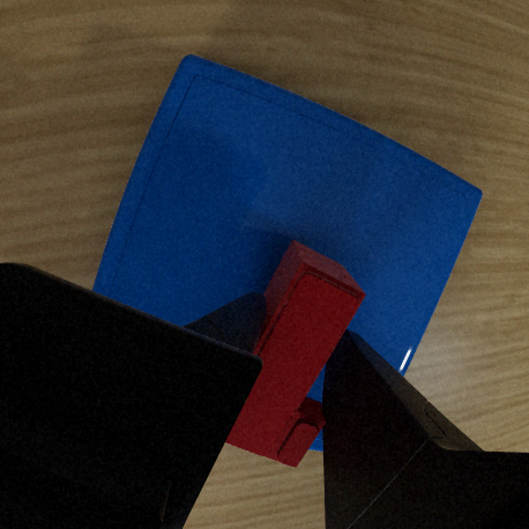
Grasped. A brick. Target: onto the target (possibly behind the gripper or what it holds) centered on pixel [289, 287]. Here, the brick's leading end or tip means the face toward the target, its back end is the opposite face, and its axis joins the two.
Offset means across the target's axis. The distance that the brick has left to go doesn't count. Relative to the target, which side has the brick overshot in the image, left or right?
Left
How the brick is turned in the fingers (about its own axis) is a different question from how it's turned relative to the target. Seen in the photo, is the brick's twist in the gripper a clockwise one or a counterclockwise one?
It's a clockwise twist.
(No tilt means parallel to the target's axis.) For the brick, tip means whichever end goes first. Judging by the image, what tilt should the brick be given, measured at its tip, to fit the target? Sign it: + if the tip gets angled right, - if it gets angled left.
-12°
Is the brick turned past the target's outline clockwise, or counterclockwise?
clockwise
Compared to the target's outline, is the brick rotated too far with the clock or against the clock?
with
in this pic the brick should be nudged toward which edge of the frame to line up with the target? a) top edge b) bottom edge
a
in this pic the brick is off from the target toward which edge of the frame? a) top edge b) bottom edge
b
